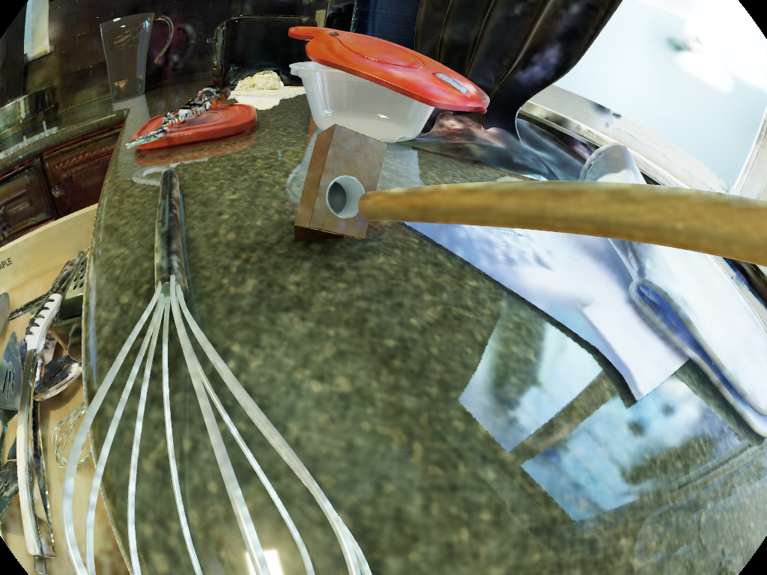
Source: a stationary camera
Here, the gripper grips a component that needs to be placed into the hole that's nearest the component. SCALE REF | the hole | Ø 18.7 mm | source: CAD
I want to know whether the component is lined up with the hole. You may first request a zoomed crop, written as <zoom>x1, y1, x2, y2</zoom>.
<zoom>280, 130, 450, 300</zoom>
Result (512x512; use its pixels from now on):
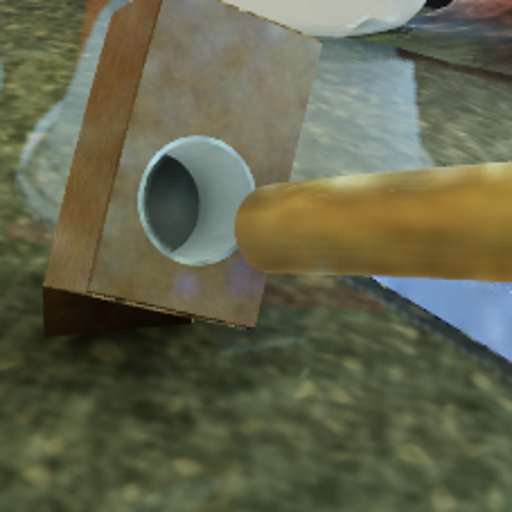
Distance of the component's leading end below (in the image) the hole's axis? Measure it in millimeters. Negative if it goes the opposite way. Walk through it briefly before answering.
Leading end at (268, 229), hole at (199, 200)
Gap along the axis ≈ 11.2 mm
Pushed straight in, it lands at (234, 229)
Its miss has a component of 30.5 px toward the bottom of the picture
Scale that way ≈ 6.34 px/mm
Offset = 30.5 / 6.34 = 4.8 mm
Answer: 4.8
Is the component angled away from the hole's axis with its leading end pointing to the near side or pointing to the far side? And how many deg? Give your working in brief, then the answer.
If it were straight, the component would be seen about 28° from end-on
It's seen about 31° from end-on
Its back end leans 31 - 28 = 3° to the far side, so its leading end points to the near side
Answer: near side, 3 degrees
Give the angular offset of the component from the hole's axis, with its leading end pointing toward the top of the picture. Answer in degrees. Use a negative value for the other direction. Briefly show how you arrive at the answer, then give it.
Leading end at (268, 229)
30 mm back along its center line: (395, 227)
If it were straight, that would be at (387, 229)
The difference has a component of 2.2 px toward the top of the picture
At about 8.19 px/mm, that's 2.2 / 8.19 = 0.3 mm
Its back end leans asin(0.3 / 30) = 1° that way, so its leading end points toward the bottom of the picture
Answer: -1
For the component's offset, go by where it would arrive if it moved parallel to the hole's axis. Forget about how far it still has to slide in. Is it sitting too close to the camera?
No
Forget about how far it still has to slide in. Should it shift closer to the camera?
Yes
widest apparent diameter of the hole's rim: 119 px
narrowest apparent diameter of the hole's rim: 108 px
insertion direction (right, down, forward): [-0.51, -0.22, 0.83]
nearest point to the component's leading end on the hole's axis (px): (231, 197)
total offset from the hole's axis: 7.6 mm
